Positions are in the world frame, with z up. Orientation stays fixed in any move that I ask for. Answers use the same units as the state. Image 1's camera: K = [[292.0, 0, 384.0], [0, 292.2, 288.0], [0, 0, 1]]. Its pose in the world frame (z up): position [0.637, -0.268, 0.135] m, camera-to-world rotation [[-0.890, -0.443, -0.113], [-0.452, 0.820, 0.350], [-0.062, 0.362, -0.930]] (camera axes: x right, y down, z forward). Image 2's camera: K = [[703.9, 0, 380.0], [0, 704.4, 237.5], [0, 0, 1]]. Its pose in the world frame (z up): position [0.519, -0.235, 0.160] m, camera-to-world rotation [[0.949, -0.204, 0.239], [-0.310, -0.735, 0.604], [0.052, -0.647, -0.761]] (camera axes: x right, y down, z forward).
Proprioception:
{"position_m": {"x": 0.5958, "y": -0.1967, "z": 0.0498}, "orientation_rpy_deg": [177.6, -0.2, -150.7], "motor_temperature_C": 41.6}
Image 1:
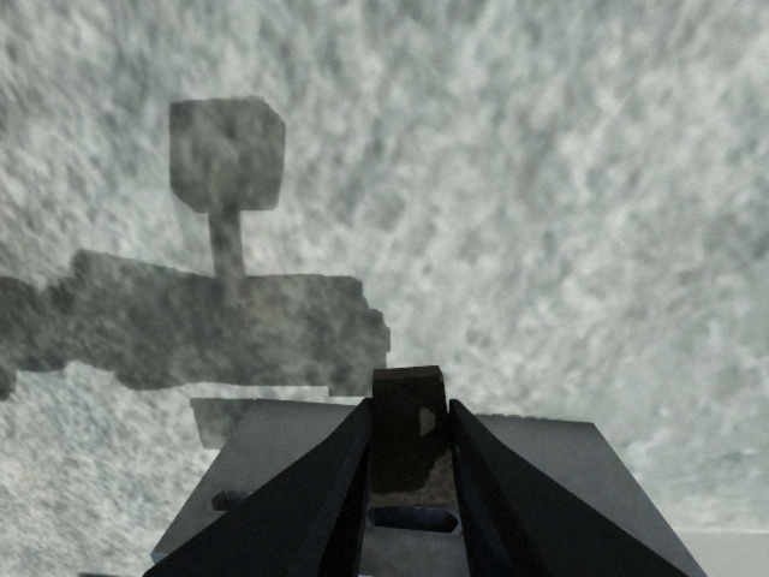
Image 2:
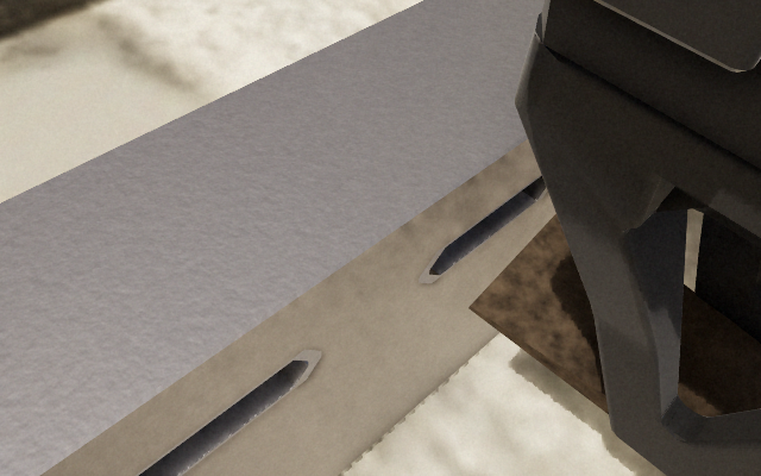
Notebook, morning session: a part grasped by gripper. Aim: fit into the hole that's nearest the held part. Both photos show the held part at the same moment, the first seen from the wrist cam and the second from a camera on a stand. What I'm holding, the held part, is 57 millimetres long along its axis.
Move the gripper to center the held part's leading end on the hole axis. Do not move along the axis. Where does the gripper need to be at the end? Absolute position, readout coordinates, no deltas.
{"x": 0.5962, "y": -0.1965, "z": 0.0505}
